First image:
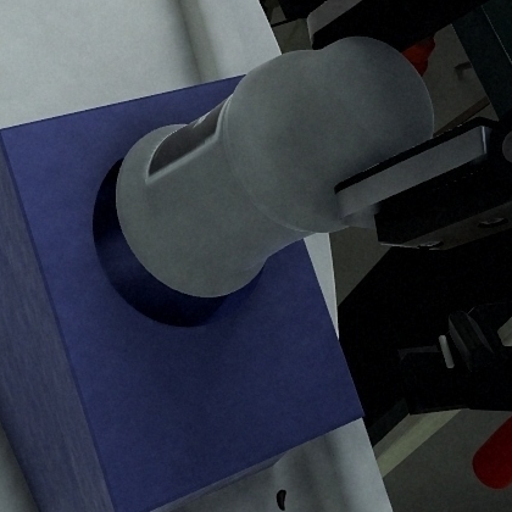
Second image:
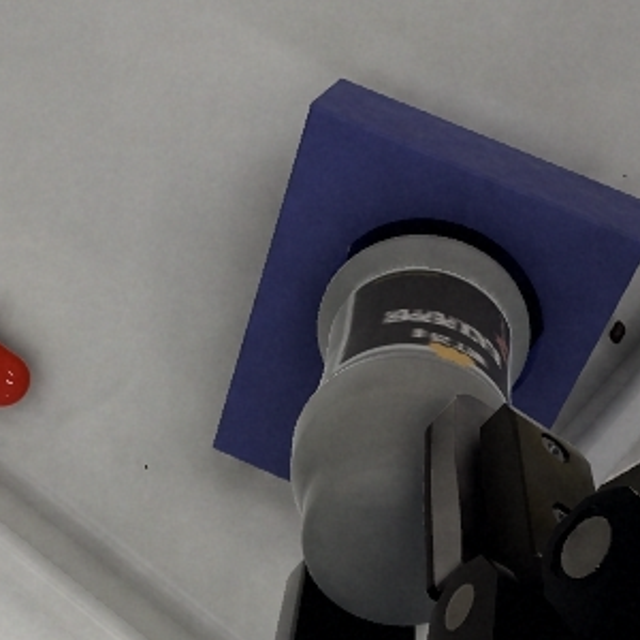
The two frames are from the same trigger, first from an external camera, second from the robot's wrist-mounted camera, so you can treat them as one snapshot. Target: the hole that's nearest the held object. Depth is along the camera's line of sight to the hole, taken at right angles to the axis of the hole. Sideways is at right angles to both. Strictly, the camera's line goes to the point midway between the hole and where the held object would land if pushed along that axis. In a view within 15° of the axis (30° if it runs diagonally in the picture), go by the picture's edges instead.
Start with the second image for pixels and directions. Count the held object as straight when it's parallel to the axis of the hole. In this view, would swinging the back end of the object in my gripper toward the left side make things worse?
No
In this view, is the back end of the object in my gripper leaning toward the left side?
No
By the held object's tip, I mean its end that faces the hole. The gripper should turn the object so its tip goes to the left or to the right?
So the tip goes to the right.
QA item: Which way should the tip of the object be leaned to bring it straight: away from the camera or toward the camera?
The tip should be leaned 4° toward the camera.
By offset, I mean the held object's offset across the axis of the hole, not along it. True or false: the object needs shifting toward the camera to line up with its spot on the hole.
False
